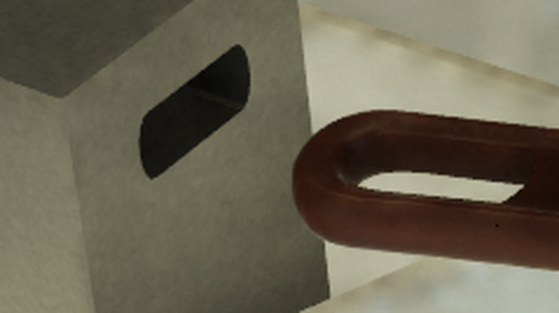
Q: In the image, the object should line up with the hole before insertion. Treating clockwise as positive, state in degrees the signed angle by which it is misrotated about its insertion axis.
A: -5°
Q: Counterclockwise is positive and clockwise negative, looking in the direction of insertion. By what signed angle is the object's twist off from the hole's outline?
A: +5°
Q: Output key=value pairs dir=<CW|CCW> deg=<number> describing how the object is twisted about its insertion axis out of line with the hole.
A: dir=CCW deg=5
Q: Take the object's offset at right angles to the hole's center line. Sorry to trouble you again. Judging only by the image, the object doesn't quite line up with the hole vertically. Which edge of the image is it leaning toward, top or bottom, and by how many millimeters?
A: Bottom, 2.4 mm
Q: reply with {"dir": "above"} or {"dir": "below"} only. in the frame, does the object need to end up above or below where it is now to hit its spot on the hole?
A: {"dir": "above"}
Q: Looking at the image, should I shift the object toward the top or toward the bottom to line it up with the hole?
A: Shift it toward the top of the image.
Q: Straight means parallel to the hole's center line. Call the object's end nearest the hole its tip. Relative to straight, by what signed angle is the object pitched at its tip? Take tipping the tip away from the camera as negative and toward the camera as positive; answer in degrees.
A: +7°
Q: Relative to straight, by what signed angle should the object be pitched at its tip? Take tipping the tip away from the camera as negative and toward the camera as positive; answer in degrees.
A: -7°
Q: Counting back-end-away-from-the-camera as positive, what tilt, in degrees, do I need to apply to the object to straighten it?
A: -7 degrees
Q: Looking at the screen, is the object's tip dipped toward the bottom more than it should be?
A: Yes
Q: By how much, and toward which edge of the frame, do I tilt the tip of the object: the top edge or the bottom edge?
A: 11° toward the top edge
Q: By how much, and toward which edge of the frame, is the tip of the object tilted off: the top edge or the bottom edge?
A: 11° toward the bottom edge
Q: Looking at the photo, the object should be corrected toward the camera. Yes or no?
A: Yes
